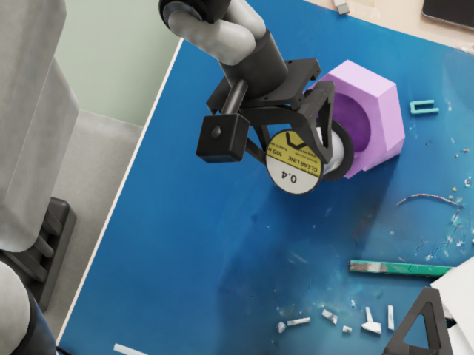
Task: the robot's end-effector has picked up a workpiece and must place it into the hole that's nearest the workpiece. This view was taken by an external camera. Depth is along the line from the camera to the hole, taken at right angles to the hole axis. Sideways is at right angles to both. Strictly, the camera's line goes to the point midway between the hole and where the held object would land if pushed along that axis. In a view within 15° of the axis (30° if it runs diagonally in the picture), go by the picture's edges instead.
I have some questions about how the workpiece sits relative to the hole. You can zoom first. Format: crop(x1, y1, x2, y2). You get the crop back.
crop(210, 50, 410, 250)
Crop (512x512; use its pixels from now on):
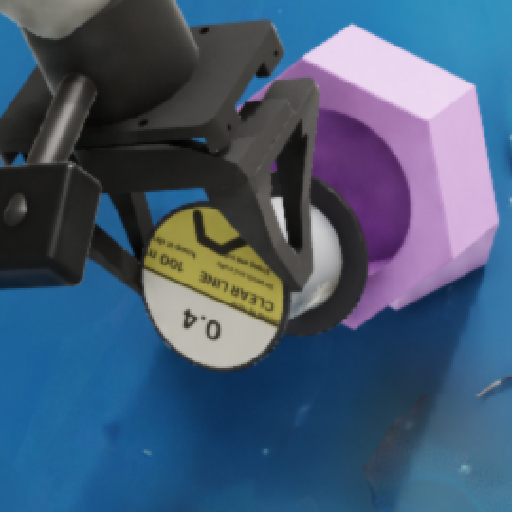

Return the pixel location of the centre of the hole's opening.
[327, 195]

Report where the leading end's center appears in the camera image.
[295, 252]

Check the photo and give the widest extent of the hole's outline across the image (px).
182 px

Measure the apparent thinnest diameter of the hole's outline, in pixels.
153 px

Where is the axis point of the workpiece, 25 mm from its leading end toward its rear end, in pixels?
[263, 265]

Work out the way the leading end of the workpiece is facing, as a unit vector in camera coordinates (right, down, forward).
[0.56, -0.23, 0.80]

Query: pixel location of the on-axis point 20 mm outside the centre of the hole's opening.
[306, 211]

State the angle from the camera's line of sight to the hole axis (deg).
32°

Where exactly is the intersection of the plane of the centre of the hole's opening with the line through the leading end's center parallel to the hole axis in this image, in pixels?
[307, 242]

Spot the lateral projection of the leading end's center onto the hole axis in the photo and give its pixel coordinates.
[315, 204]

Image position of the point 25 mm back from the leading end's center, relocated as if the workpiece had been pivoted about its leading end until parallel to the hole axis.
[268, 273]

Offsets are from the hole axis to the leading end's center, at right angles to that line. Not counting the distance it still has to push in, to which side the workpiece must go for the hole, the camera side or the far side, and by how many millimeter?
To the camera side, 21.3 mm.

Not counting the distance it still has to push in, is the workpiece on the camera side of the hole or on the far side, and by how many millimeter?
On the far side, 21.3 mm.

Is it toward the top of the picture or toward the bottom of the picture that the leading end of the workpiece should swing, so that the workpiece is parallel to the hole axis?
Up

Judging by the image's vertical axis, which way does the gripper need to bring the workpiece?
Up
